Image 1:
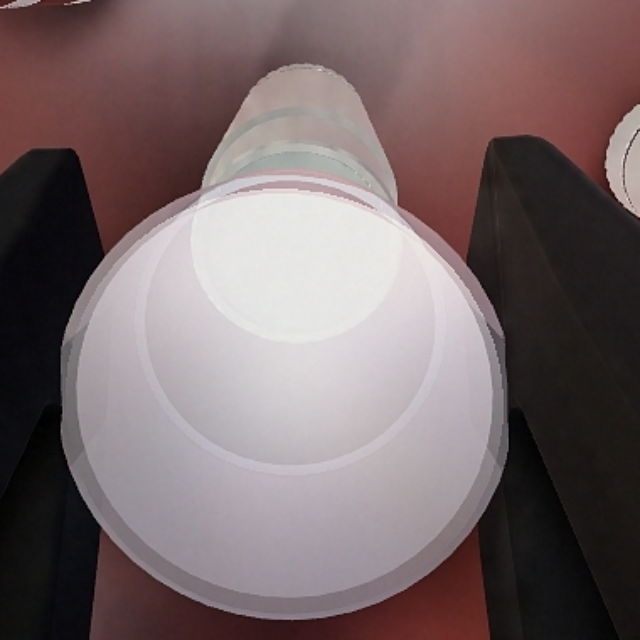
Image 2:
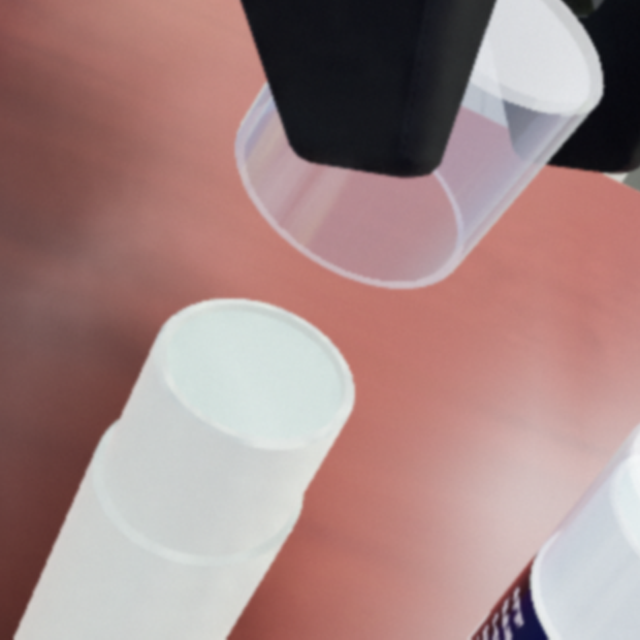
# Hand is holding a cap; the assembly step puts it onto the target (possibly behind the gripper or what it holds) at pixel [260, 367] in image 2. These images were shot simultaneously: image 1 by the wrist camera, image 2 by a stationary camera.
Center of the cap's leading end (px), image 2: (357, 188)
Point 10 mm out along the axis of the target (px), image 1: (293, 271)
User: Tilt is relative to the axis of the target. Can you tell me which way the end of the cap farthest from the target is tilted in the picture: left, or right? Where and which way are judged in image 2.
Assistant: Right
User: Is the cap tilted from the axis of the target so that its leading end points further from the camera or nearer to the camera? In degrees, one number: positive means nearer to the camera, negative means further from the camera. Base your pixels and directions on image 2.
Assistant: -6.6
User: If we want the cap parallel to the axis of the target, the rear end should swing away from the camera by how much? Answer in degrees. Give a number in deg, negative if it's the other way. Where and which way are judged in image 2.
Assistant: 6.6
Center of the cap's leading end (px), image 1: (287, 325)
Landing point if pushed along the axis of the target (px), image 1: (293, 242)
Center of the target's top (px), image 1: (295, 245)
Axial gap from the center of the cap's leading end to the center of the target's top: 26.3 mm
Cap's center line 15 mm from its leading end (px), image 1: (282, 367)
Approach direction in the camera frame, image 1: [0.12, -0.29, 0.95]
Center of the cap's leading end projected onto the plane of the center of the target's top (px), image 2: (263, 368)
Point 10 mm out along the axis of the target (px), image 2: (293, 303)
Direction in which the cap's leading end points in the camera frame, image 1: [0.12, -0.13, 0.98]
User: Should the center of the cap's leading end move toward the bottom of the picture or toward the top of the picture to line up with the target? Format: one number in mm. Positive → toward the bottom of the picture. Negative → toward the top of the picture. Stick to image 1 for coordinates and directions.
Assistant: 0.3
